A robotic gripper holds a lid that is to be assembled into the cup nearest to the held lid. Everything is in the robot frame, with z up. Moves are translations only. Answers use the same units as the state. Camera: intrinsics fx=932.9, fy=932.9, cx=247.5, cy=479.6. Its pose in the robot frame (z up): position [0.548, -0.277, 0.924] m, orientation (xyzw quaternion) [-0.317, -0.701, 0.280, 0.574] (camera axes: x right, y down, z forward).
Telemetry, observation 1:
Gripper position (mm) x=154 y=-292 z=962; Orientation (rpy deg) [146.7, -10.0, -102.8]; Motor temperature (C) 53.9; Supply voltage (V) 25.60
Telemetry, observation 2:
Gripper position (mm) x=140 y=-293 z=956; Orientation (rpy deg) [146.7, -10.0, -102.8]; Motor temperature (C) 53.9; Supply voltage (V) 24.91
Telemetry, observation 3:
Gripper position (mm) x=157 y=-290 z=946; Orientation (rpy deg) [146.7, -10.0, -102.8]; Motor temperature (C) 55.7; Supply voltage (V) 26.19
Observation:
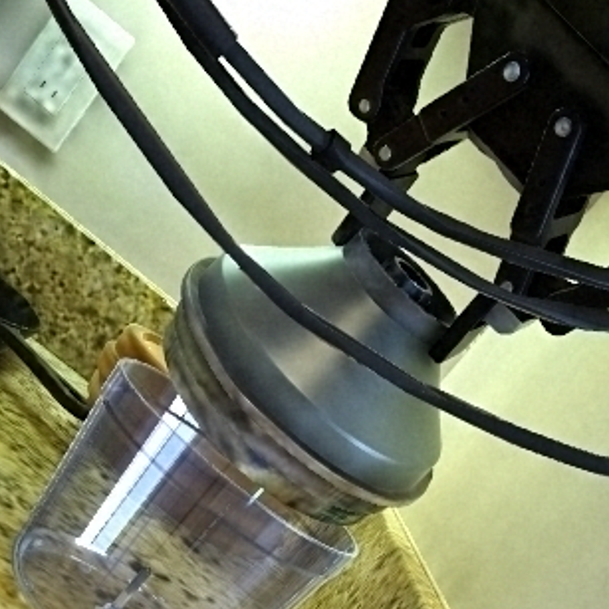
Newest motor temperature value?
55.7 C
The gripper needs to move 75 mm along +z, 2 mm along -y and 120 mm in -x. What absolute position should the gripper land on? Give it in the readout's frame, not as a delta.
x=37 y=-292 z=1021
